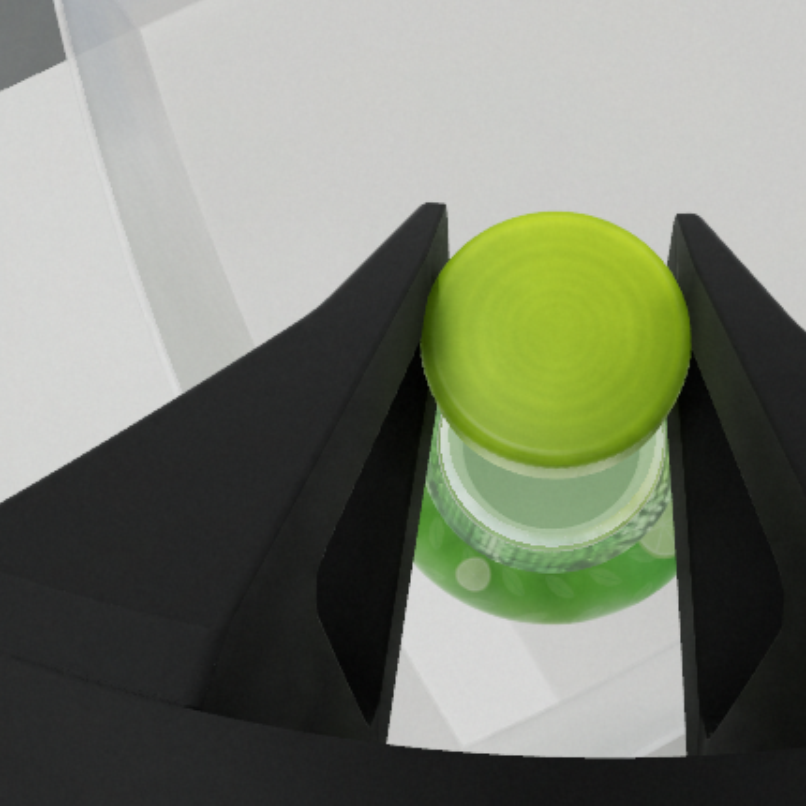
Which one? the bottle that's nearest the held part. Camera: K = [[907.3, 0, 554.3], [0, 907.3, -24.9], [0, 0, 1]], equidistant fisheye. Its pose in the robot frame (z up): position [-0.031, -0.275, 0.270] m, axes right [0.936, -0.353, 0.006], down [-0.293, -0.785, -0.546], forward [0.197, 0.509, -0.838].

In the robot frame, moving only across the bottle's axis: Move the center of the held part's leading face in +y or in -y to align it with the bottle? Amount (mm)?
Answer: -y, 8 mm
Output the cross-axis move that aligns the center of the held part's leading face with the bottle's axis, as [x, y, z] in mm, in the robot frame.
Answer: [-3.5, -8.4, 0.0]
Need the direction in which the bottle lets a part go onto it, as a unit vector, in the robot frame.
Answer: [0.00, 0.00, -1.00]
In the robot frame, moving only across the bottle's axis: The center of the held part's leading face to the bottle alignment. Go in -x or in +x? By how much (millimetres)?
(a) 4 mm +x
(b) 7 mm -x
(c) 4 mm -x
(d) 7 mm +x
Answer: c
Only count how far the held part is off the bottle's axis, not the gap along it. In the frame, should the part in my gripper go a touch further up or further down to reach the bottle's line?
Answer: down
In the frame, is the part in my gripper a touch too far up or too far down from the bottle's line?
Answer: up
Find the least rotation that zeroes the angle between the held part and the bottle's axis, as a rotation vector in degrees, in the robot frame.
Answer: [3, -1, 0]
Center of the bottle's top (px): [552, 434]
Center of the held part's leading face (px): [555, 355]
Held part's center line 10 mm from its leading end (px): [556, 335]
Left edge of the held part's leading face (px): [427, 352]
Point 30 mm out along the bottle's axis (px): [553, 411]
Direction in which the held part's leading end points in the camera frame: [-0.01, 0.59, 0.81]
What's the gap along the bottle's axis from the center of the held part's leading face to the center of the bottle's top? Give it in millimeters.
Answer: Hard to tell when looking along the axis: probably 5 to 18 mm. A look from the side would settle it.
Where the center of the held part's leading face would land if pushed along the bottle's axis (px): [554, 363]
